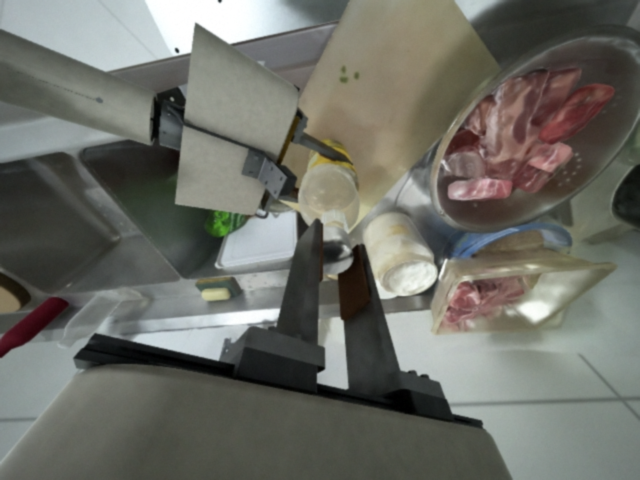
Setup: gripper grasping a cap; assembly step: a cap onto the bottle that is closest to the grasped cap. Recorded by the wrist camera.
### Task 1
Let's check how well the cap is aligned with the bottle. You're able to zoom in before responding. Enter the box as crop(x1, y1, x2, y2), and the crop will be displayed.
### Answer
crop(280, 170, 380, 270)
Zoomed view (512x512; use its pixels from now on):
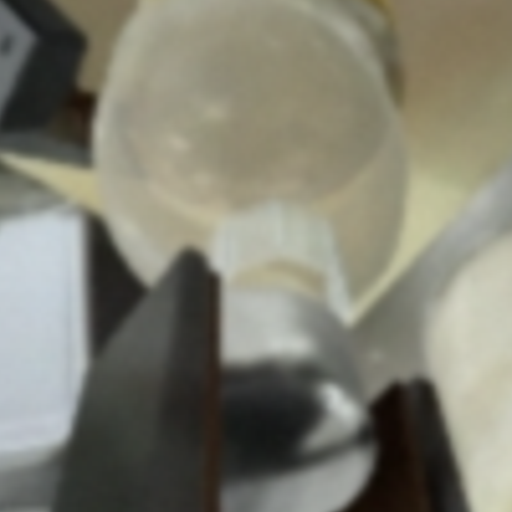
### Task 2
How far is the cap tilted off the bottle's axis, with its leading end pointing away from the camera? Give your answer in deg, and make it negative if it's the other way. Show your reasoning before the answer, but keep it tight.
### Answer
If it were straight, the cap would be seen about 39° from end-on
It's seen about 39° from end-on
Its rear end leans 39 - 39 = 0°
So: 0
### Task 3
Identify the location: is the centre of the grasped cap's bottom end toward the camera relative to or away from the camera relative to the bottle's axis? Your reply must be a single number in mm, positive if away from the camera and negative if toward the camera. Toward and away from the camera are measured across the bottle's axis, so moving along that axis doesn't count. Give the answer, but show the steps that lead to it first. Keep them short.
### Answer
Leading end at [254, 371], bottle at [278, 313]
Gap along the axis ≈ 20.6 mm
Pushed straight on, it lands at [250, 289]
Its miss has a component of 26.2 px toward the camera
Scale that way ≈ 5.05 px/mm
Offset = 26.2 / 5.05 = 5.2 mm
So: -5.2
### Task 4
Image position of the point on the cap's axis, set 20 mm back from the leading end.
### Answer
[262, 468]
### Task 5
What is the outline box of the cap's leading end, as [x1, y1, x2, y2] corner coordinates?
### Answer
[151, 285, 358, 446]
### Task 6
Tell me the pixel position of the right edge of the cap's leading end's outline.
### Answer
[358, 362]
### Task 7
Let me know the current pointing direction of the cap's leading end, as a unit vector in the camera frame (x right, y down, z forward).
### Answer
[-0.01, -0.62, 0.79]
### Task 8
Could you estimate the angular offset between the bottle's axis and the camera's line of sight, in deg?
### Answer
36°
